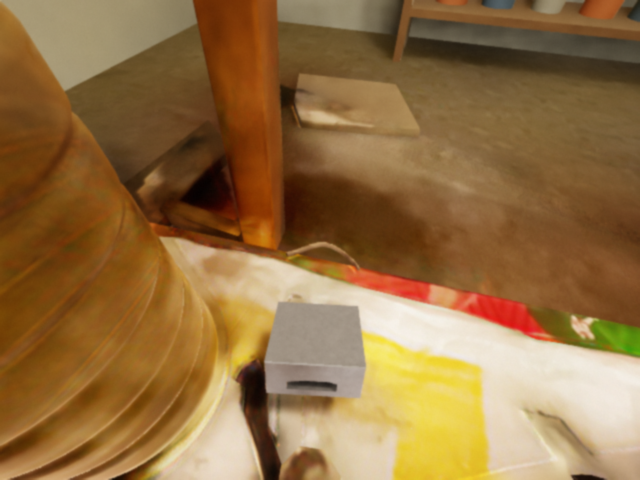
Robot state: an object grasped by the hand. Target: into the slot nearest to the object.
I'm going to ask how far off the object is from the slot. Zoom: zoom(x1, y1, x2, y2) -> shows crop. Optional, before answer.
zoom(220, 310, 390, 480)
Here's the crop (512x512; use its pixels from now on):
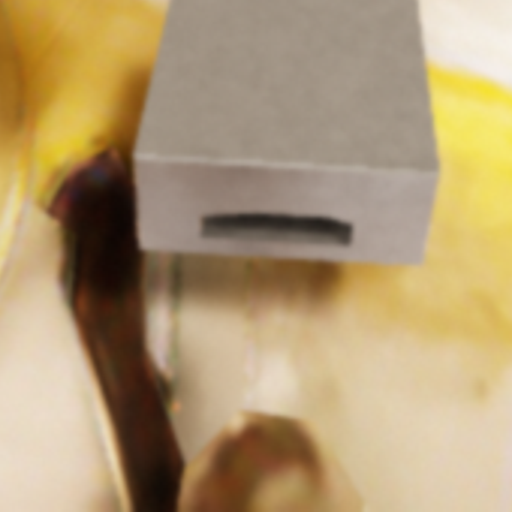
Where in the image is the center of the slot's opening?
(276, 228)
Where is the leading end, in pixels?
(273, 420)
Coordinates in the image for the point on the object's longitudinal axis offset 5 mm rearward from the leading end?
(271, 461)
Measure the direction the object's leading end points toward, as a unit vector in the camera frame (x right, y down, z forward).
[0.00, -0.10, 1.00]
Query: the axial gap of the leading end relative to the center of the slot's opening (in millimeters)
22.5 mm
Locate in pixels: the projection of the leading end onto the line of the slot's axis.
(264, 424)
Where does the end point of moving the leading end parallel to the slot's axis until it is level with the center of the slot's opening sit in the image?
(283, 223)
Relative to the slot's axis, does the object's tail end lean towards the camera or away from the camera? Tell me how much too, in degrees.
Towards, 22°
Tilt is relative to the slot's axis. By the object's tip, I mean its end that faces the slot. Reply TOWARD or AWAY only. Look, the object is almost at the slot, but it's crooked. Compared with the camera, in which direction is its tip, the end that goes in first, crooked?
AWAY
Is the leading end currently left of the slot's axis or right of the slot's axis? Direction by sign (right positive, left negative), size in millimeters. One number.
+0.8
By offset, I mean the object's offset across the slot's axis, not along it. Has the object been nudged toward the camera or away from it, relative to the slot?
Toward it
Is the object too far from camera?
No
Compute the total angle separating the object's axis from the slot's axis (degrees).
22°
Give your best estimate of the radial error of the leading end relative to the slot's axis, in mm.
1.2 mm
